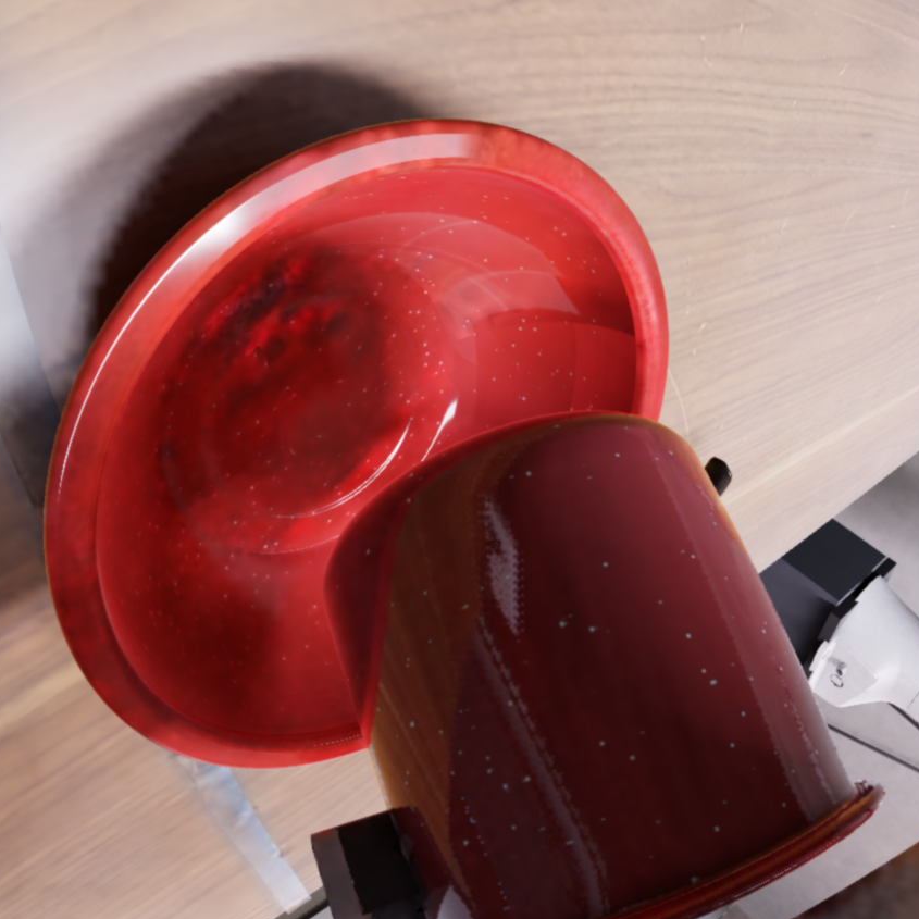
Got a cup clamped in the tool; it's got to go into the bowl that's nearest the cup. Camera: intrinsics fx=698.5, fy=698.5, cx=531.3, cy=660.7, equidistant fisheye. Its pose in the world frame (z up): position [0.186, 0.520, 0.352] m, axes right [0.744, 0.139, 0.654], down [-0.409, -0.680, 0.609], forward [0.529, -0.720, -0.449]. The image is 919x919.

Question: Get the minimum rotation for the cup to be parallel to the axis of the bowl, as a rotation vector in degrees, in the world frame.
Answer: [-24, 14, 0]
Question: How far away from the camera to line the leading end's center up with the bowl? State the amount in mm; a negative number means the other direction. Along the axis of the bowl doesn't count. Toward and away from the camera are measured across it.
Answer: -2.2
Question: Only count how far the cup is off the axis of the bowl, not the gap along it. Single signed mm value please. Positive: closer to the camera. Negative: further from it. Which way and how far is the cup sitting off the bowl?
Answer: -2.2
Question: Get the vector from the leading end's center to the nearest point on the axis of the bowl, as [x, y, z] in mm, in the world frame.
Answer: [-7.2, -3.8, 0.0]
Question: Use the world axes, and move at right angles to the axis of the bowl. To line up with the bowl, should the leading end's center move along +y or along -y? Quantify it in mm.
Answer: 3.8 mm -y
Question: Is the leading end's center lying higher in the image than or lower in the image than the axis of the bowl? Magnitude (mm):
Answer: 7.9 mm higher
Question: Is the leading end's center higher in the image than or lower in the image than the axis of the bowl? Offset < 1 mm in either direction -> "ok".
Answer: higher
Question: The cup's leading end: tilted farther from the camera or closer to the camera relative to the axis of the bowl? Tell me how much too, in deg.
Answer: 9° closer
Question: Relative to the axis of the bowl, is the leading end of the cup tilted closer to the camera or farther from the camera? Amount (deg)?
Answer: 9° closer
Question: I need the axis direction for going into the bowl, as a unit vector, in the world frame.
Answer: [0.00, 0.00, -1.00]
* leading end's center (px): (505, 519)
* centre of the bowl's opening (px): (426, 502)
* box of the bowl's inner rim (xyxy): [96, 166, 651, 748]
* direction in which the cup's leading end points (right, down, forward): [-0.35, -0.91, 0.23]
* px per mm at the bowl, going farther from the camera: 3.0
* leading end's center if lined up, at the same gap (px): (476, 544)
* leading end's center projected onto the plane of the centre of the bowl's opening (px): (454, 478)
